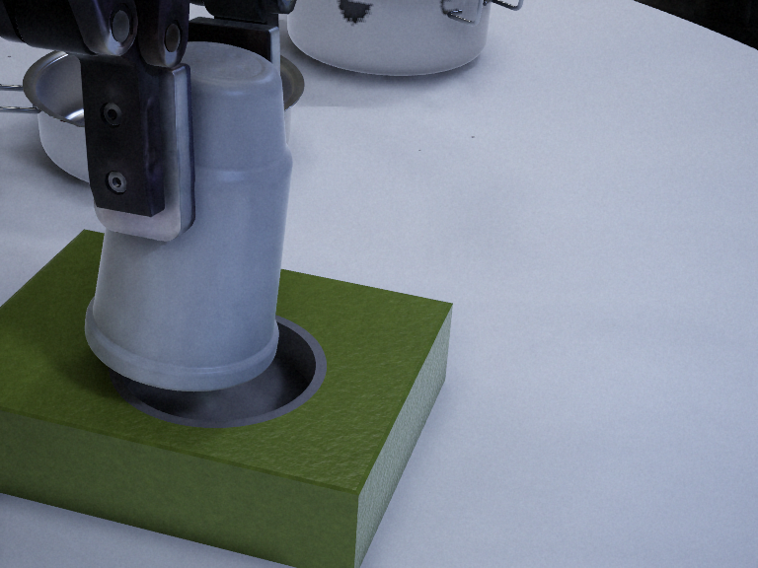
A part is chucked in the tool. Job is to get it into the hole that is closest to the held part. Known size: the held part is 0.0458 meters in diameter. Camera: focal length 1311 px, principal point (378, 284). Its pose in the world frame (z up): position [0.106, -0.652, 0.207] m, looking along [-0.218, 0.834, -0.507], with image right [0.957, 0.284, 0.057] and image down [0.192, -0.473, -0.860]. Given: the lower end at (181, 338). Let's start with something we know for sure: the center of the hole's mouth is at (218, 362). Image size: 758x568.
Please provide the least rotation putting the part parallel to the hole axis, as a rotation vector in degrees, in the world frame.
[3, -7, 0]

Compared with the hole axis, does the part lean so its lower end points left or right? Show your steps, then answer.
Lower end at (181, 338)
50 mm back along its center line: (207, 150)
If it were straight, that would be at (177, 149)
The difference has a component of 29.9 px right
At about 4.57 px/mm, that's 29.9 / 4.57 = 6.5 mm
Its rear end leans asin(6.5 / 50) = 7° that way, so its lower end points left
=> left

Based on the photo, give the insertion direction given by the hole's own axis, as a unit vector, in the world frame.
[0.00, 0.00, -1.00]

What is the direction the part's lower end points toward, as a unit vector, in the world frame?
[-0.12, -0.06, -0.99]

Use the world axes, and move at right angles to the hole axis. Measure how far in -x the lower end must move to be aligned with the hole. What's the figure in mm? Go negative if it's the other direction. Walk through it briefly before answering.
Move right ≈ 8.9 mm, along [0.92, 0.40, 0.00]
Move away from the camera ≈ 0.4 mm, along [-0.40, 0.92, 0.00]
x: 8.9 × 0.92 + 0.4 × -0.4 = 8.0 mm
=> -8.0

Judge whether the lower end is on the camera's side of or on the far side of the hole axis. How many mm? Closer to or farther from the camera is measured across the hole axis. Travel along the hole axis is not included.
camera's side, 0.4 mm

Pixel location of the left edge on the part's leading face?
(84, 330)

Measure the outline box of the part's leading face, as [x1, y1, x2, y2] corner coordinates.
[84, 289, 275, 394]

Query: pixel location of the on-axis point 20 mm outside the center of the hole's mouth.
(218, 292)

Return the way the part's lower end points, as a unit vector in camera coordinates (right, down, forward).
[-0.19, 0.86, 0.48]

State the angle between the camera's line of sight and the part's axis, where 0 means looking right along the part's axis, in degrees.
58°

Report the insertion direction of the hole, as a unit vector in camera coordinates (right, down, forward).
[-0.06, 0.86, 0.51]

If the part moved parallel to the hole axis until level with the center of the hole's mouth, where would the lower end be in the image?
(182, 364)
